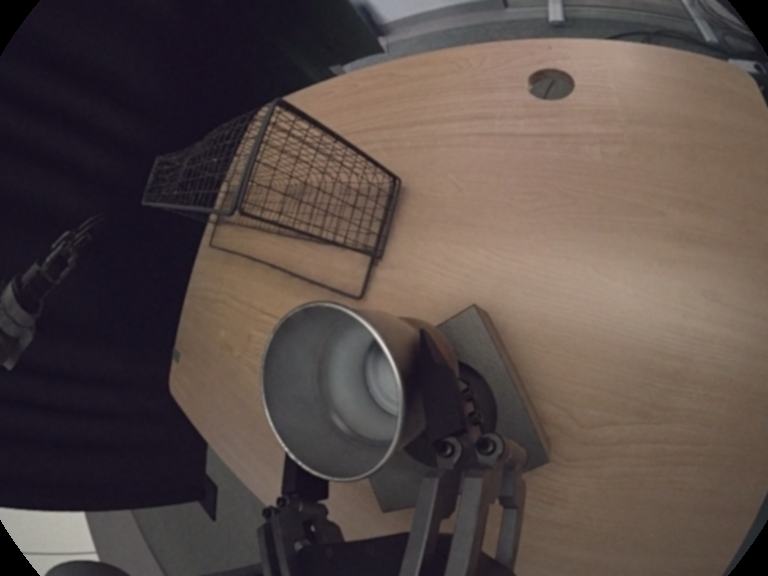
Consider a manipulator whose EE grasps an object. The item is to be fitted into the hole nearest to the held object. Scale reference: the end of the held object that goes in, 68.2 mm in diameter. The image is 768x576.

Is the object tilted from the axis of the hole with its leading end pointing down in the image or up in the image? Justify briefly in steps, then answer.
Leading end at [407, 370]
50 mm back along its center line: [363, 383]
If it were straight, that would be at [360, 371]
The difference has a component of 12.5 px down in the image
At about 2.0 px/mm, that's 12.5 / 2.0 = 6.2 mm
Its tail end leans asin(6.2 / 50) = 7° that way, so its leading end points up in the image
So: up
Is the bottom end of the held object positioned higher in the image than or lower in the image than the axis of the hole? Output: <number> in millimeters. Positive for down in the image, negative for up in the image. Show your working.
Leading end at [407, 370], hole at [440, 414]
Gap along the axis ≈ 6.8 mm
Pushed straight in, it lands at [411, 370]
Its miss has a component of 48.8 px up in the image
Scale that way ≈ 1.55 px/mm
Offset = 48.8 / 1.55 = 31.5 mm
So: -31.5
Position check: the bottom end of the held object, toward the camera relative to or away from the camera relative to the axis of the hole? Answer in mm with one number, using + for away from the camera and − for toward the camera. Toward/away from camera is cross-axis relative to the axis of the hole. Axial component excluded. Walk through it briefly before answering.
Leading end at [407, 370], hole at [440, 414]
Gap along the axis ≈ 6.8 mm
Pushed straight in, it lands at [411, 370]
Its miss has a component of 19.9 px away from the camera
Scale that way ≈ 1.44 px/mm
Offset = 19.9 / 1.44 = 13.8 mm
So: 13.8
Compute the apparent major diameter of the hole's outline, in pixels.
111
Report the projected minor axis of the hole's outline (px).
106
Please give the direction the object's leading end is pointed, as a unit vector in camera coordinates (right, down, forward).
[0.49, 0.10, 0.86]
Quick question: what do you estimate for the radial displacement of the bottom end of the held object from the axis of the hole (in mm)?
34.4
